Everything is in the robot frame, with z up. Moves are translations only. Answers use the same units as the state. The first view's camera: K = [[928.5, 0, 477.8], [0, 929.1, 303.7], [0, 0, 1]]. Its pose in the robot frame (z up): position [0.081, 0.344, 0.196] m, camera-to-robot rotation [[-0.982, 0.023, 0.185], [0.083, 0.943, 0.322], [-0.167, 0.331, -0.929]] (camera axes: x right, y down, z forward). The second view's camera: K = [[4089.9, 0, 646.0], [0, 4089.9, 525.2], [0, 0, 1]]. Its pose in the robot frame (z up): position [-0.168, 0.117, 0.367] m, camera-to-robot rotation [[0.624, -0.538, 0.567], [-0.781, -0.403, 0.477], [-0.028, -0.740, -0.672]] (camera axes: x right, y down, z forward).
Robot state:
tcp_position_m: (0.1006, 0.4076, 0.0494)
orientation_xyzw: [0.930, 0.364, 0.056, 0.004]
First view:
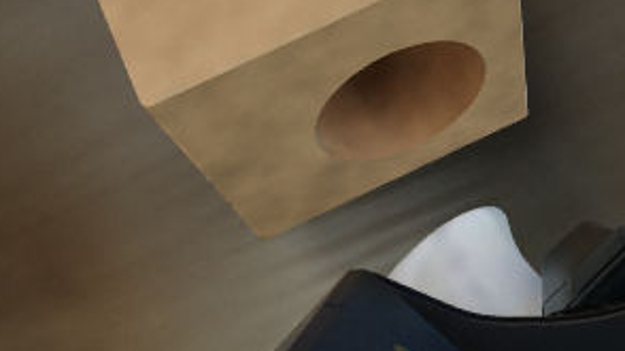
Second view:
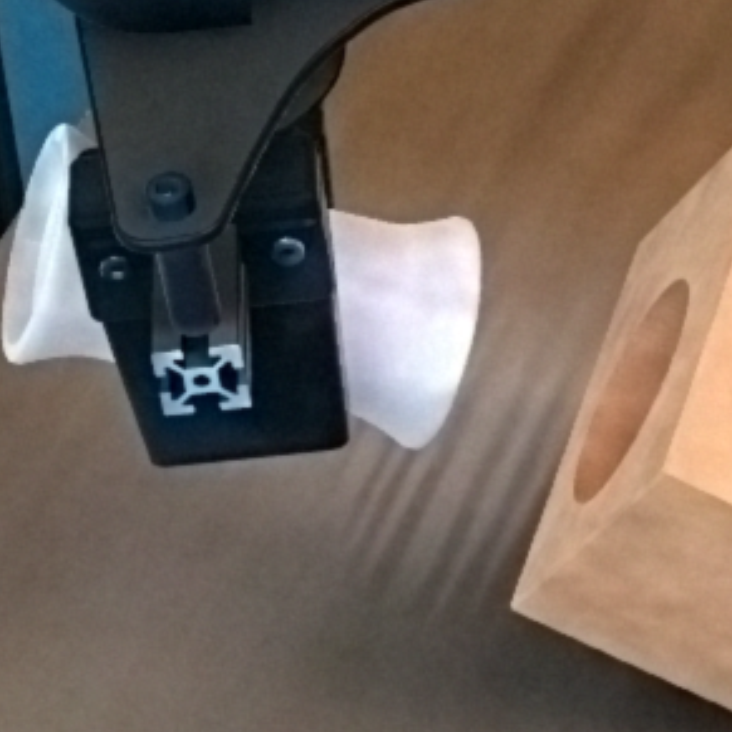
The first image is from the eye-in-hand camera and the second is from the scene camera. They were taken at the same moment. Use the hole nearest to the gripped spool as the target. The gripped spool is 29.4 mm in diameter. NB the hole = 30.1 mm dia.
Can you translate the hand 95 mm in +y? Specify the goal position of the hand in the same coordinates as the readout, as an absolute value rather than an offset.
(0.1006, 0.5026, 0.0494)
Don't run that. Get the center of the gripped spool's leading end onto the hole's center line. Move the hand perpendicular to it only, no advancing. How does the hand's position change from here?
(-0.0071, -0.0129, 0.0135)
